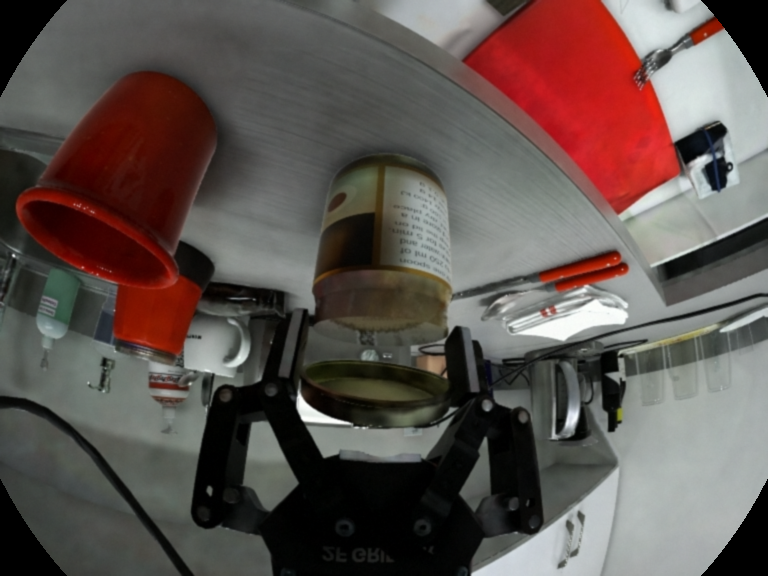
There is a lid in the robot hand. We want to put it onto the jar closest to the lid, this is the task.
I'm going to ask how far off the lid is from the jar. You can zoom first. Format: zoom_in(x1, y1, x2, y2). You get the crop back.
zoom_in(260, 230, 540, 510)
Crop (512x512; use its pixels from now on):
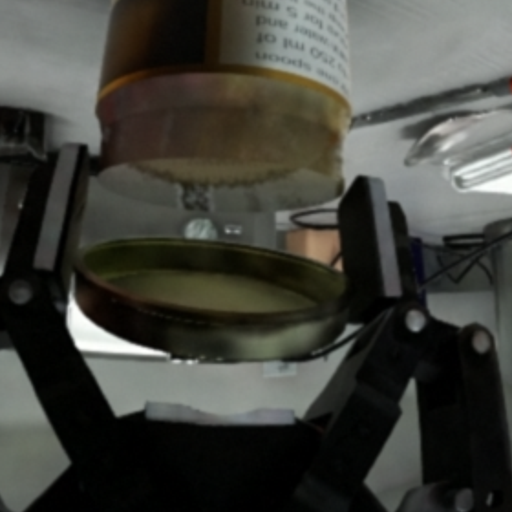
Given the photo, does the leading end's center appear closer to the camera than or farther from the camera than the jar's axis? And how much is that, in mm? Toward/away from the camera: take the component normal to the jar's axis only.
Can't tell exactly from this view: somewhere between 4.0 mm closer and 6.0 mm farther. A closer look or another angle would help.
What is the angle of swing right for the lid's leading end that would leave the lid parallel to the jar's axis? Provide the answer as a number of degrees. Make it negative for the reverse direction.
-4
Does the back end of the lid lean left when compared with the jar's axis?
yes
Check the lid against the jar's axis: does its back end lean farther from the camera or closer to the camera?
farther
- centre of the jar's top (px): (220,191)
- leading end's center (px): (214,267)
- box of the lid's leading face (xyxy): [72, 235, 356, 316]
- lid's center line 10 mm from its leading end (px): (210,302)
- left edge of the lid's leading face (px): (77,248)
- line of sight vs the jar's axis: 78°
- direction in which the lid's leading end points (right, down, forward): [0.11, -0.99, 0.04]
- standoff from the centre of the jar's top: 20.8 mm
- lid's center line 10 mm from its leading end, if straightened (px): (213,304)
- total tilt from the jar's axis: 19°
